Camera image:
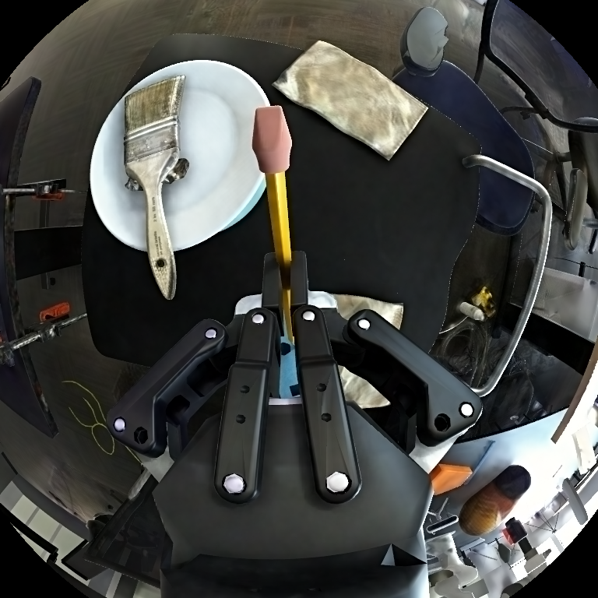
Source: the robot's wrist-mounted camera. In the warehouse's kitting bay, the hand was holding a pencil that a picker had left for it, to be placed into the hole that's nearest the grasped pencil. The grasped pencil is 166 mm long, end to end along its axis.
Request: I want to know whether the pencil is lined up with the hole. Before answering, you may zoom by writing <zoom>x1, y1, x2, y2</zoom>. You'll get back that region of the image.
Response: <zoom>250, 280, 350, 380</zoom>
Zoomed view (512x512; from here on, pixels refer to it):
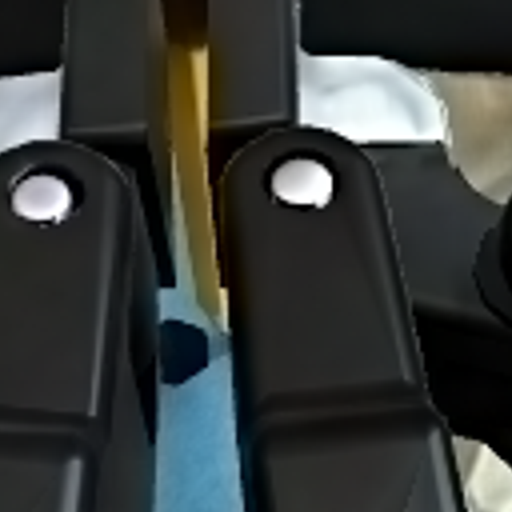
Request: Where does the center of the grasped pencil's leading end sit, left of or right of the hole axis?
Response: Right
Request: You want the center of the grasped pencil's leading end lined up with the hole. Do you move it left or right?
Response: Left
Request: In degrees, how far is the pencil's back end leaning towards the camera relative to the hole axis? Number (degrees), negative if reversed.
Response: 6.0
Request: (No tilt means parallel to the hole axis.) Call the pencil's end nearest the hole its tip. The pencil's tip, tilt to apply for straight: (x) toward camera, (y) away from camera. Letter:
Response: x
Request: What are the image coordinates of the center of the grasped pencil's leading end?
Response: [225, 333]
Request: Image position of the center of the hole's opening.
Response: [172, 351]
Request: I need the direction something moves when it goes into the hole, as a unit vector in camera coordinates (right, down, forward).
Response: [0.05, 0.66, 0.75]
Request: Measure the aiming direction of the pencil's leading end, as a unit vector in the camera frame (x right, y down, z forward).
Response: [0.03, 0.58, 0.81]
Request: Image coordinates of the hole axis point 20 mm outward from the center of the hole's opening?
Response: [157, 280]
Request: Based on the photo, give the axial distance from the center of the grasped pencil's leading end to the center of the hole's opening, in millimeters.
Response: 0.4 mm
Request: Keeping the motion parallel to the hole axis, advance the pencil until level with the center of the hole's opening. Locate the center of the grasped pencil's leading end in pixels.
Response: [225, 334]
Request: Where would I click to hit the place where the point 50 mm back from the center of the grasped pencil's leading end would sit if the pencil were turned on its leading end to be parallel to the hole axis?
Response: [196, 124]
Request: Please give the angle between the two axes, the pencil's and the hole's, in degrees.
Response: 6.0°
